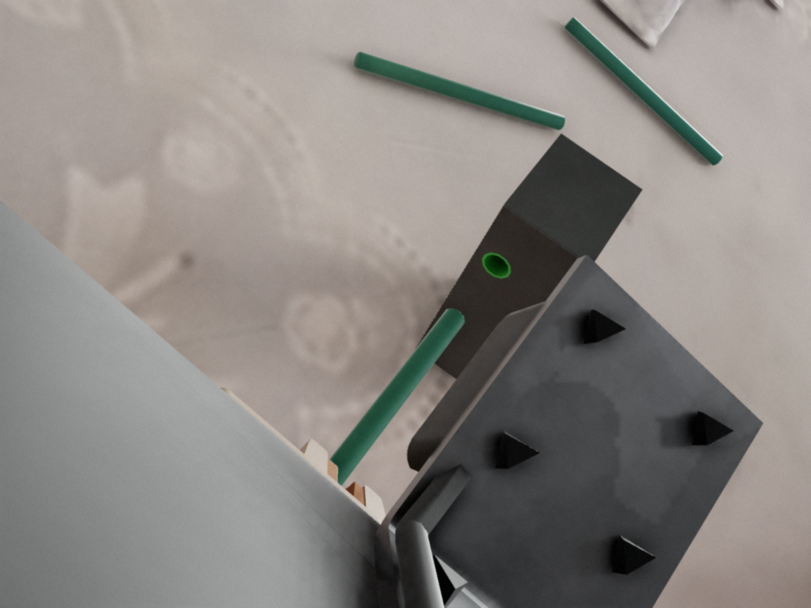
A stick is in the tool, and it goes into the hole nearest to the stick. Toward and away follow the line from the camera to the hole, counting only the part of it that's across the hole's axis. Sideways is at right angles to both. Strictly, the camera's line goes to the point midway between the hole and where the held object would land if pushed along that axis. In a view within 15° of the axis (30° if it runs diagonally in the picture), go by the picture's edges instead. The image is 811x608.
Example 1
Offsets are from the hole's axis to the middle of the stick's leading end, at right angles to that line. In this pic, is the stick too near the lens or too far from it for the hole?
Too far
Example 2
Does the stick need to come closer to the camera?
Yes.
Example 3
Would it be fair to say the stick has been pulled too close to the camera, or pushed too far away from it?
pushed
